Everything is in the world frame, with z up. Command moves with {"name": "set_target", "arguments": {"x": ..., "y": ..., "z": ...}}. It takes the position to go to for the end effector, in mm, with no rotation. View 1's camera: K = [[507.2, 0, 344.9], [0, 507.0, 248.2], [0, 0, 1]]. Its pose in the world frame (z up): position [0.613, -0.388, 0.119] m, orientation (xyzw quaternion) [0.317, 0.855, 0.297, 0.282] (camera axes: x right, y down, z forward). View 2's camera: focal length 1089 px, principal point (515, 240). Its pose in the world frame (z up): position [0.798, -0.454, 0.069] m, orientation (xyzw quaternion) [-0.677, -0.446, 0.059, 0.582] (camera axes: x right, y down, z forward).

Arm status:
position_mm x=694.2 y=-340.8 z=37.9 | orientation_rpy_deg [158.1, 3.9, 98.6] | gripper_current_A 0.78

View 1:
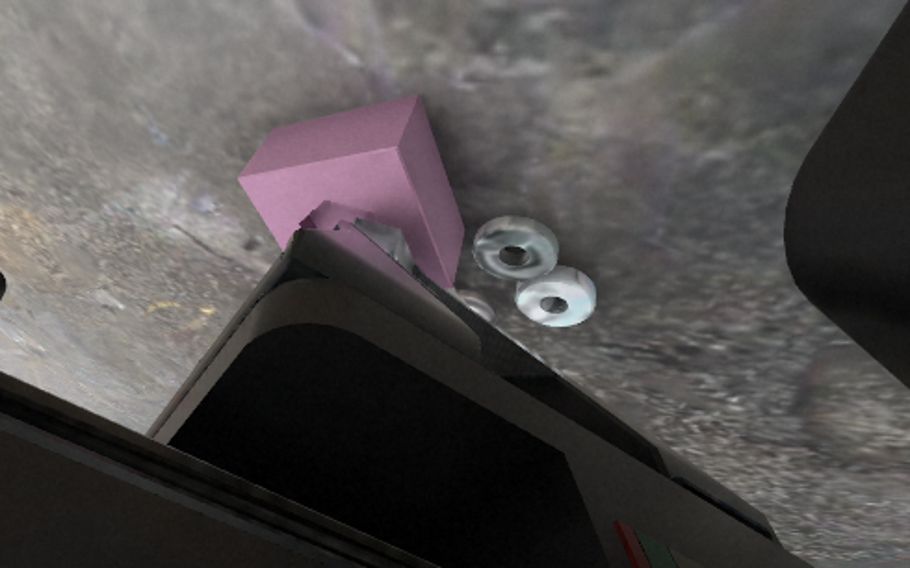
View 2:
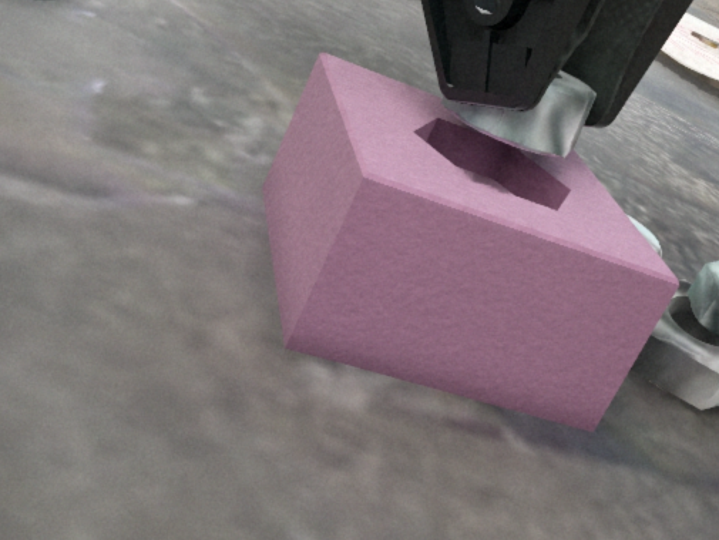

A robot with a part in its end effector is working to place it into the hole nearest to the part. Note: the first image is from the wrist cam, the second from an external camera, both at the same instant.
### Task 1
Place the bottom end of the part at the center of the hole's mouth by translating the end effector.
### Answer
{"name": "set_target", "arguments": {"x": 700.1, "y": -346.7, "z": 35.2}}
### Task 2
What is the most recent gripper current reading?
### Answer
0.78 A
